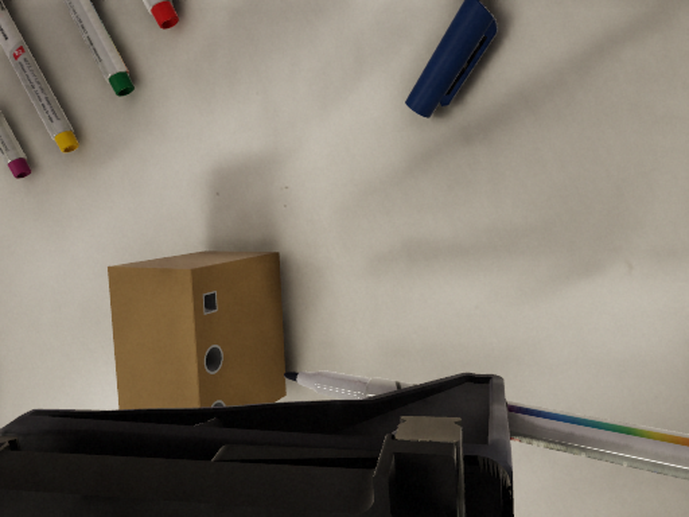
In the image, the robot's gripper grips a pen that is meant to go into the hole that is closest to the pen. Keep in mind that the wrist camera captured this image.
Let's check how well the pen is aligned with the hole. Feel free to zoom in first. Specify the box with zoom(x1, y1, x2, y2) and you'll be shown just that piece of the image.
zoom(150, 240, 360, 450)
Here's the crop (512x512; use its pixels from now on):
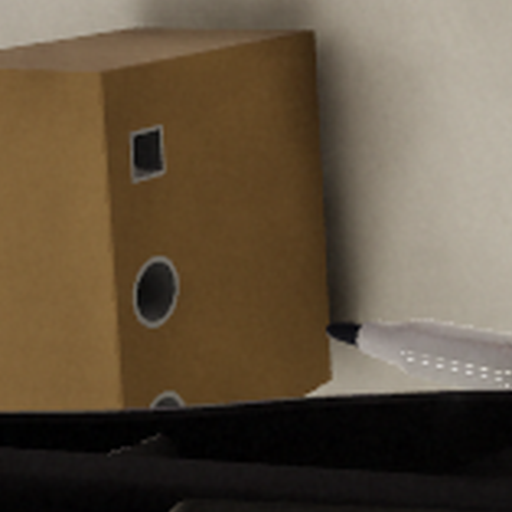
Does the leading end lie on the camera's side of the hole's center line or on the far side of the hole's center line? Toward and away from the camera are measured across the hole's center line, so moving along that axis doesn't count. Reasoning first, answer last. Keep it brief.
Leading end at (327, 328), hole at (156, 291)
Gap along the axis ≈ 31.0 mm
Pushed straight in, it lands at (158, 308)
Its miss has a component of 5.1 px away from the camera
Scale that way ≈ 4.04 px/mm
Offset = 5.1 / 4.04 = 1.3 mm
Answer: far side
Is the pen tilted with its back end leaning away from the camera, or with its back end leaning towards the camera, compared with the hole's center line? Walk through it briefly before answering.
If it were straight, the pen would be seen about 58° from end-on
It's seen about 53° from end-on
Its back end leans 58 - 53 = 5° towards the camera, so its leading end points away from the camera
Answer: towards
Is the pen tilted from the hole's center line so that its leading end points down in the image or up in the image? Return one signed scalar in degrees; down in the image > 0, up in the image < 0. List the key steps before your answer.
Leading end at (327, 328)
20 mm back along its center line: (440, 351)
If it were straight, that would be at (448, 343)
The difference has a component of 9.2 px down in the image
At about 7.37 px/mm, that's 9.2 / 7.37 = 1.2 mm
Its back end leans asin(1.2 / 20) = 3° that way, so its leading end points up in the image
Answer: -3
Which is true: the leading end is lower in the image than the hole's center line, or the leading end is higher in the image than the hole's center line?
lower
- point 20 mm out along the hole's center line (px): (262, 304)
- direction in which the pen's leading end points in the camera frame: [-0.84, -0.06, 0.54]
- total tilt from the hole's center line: 6°
